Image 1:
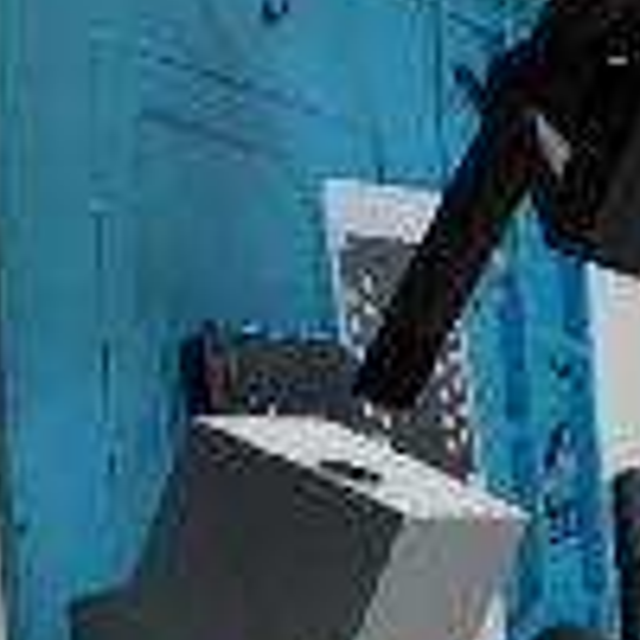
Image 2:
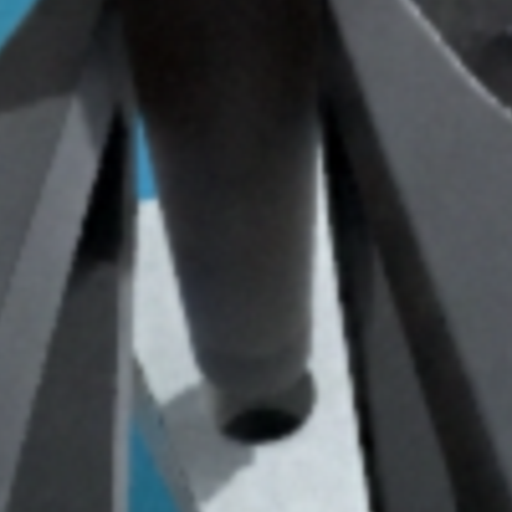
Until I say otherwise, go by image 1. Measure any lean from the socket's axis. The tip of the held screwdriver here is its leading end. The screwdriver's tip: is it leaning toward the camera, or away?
away
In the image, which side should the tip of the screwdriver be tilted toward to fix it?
Right
